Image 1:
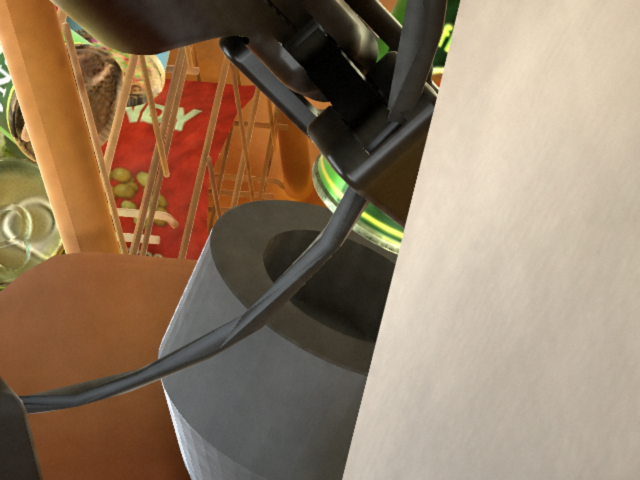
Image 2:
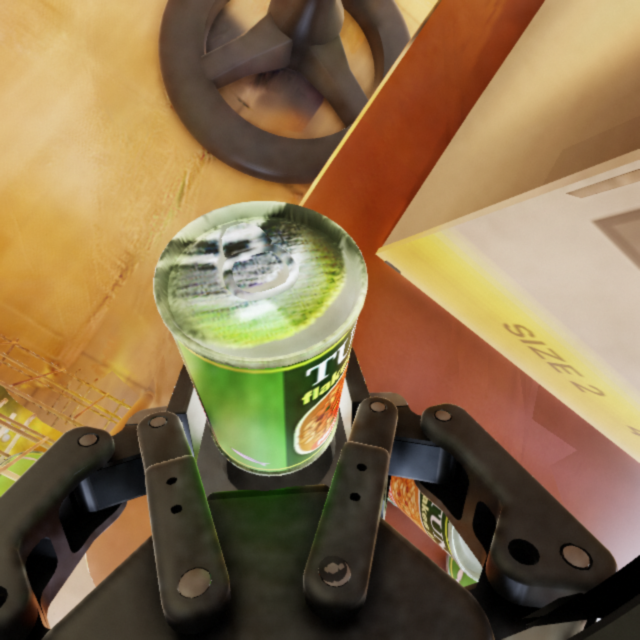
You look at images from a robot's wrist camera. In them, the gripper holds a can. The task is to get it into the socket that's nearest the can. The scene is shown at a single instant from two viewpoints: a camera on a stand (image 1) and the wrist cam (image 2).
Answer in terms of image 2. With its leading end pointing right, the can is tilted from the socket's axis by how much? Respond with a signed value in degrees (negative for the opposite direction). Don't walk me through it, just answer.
-1

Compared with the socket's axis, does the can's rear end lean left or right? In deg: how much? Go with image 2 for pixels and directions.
1 degree right

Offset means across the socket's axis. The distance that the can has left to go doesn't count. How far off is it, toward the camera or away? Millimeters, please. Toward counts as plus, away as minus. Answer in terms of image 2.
-2.6 mm
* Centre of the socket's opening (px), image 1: (348,285)
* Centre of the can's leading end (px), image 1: (396,206)
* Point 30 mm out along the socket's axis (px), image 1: (390,203)
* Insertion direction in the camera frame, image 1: [-0.39, 0.80, 0.47]
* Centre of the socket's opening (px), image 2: (277,441)
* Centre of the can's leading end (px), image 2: (274,410)
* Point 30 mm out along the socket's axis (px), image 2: (273,415)
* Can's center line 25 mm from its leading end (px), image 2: (272,383)
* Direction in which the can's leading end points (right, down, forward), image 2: [-0.05, 0.57, 0.82]
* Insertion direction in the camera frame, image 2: [-0.03, 0.57, 0.82]
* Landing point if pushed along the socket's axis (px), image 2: (277,435)
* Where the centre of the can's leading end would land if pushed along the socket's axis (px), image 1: (356,286)
